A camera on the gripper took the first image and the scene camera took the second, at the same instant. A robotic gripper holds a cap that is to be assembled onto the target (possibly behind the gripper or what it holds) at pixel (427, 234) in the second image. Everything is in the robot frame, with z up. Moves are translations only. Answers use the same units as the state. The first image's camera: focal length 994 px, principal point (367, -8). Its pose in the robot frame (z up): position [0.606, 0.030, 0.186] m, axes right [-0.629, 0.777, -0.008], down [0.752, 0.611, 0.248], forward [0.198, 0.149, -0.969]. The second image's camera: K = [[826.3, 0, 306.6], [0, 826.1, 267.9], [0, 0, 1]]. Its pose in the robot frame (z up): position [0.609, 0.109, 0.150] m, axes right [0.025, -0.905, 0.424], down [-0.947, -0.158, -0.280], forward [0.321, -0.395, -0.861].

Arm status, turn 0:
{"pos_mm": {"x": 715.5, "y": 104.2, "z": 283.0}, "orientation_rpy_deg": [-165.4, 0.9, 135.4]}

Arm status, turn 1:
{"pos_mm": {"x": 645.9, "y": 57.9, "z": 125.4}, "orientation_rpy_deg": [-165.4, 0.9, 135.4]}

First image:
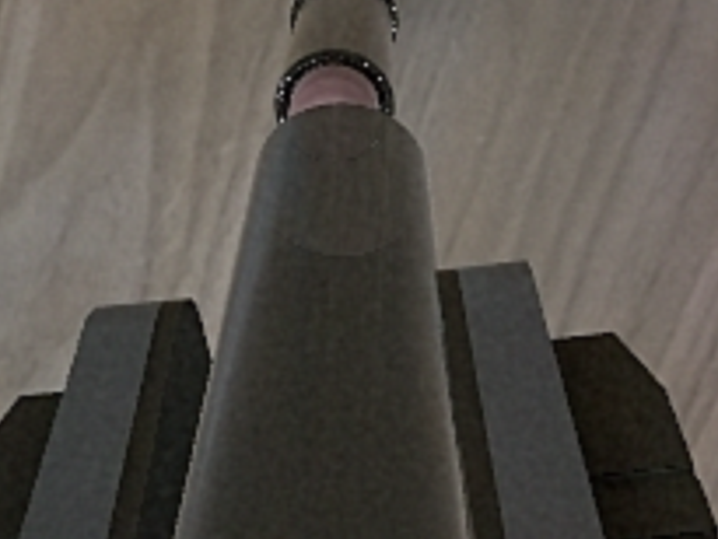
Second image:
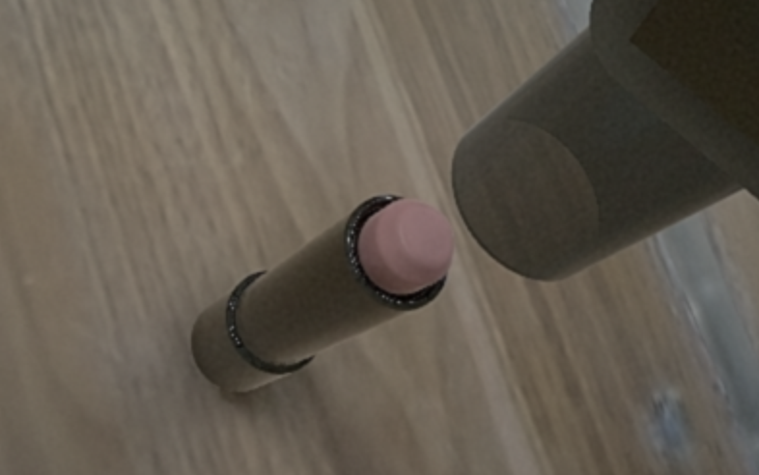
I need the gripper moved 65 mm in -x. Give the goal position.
{"x": 580.9, "y": 57.9, "z": 125.4}

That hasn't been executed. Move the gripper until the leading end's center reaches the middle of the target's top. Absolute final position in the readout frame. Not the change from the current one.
{"x": 648.4, "y": 57.5, "z": 106.0}

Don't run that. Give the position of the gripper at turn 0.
{"x": 715.5, "y": 104.2, "z": 283.0}
